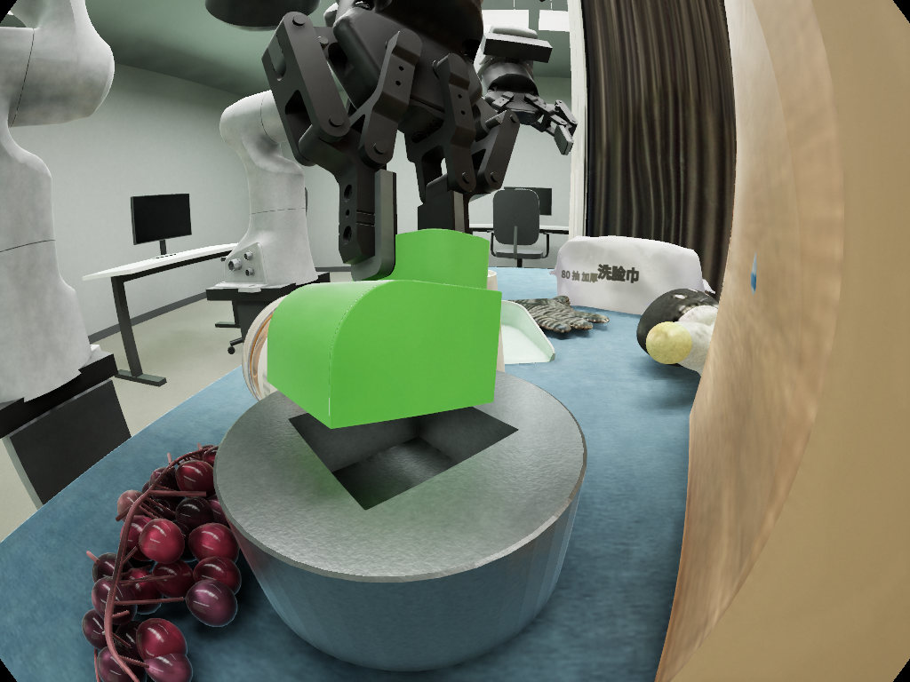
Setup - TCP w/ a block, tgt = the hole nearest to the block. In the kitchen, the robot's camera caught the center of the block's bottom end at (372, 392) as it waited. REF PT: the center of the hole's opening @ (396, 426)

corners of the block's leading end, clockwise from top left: (266, 381), (395, 372), (493, 402), (331, 429)
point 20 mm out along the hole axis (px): (392, 376)
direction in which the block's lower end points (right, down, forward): [-0.07, 0.99, 0.09]
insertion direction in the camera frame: [0.01, 0.95, 0.32]
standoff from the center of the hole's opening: 13 mm
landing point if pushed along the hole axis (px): (375, 422)
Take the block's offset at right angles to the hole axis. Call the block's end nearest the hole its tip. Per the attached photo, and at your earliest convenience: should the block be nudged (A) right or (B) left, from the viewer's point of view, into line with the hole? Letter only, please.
A
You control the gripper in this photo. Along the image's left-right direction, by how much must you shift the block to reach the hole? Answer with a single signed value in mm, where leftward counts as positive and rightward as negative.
-7 mm
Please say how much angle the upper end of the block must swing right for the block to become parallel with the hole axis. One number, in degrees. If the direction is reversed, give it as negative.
-7
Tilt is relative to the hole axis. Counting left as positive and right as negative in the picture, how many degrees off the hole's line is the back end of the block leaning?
-7°
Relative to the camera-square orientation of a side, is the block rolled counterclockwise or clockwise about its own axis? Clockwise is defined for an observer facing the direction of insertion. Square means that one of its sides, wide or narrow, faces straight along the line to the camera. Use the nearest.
counterclockwise
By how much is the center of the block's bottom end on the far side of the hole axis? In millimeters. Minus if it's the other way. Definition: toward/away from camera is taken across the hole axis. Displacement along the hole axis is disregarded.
4
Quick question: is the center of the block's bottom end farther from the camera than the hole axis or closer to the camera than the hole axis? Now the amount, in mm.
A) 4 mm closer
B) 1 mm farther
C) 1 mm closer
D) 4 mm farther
D
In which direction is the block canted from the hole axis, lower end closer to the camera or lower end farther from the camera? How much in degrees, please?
closer, 13°
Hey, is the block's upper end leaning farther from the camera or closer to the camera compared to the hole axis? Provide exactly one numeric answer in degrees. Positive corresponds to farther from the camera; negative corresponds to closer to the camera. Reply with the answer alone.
13
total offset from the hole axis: 8 mm
